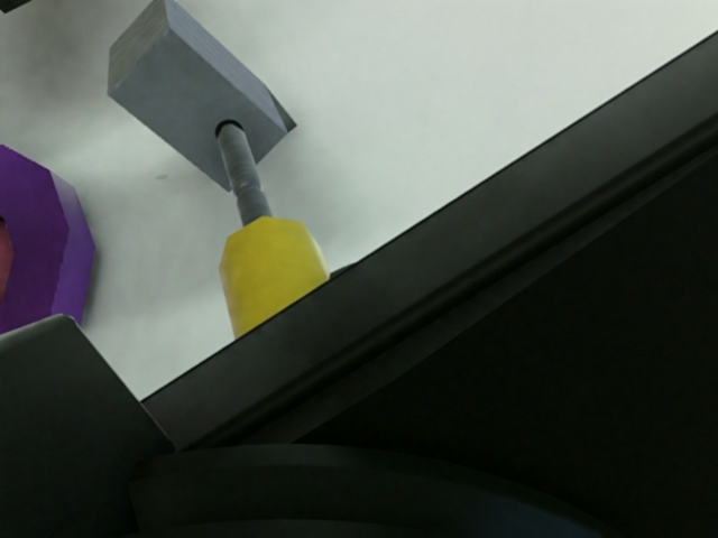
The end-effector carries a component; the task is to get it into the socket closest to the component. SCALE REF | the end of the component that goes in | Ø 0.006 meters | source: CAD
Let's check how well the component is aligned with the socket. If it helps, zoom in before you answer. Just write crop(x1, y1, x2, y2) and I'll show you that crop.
crop(130, 40, 310, 220)
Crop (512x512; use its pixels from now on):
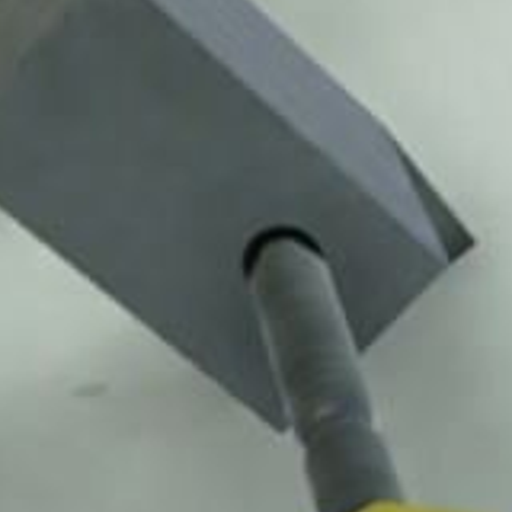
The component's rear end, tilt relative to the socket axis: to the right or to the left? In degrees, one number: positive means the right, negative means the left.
+0.2
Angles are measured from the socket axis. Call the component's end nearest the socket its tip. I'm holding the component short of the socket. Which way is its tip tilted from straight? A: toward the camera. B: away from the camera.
A
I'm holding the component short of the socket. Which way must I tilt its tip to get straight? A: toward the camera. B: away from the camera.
B
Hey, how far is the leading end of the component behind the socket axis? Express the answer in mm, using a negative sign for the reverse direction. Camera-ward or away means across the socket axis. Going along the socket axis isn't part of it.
-8
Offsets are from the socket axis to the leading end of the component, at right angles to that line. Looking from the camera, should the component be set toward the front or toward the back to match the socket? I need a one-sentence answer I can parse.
It should be set toward the back.
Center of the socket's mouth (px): x=282, y=264
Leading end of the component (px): x=281, y=256
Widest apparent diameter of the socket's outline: 82 px
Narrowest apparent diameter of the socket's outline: 76 px
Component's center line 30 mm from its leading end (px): x=348, y=466
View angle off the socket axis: 21.1 degrees
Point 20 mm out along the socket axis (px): x=310, y=353
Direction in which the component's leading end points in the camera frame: [-0.27, -0.60, 0.75]
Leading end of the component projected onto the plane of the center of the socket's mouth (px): x=258, y=182
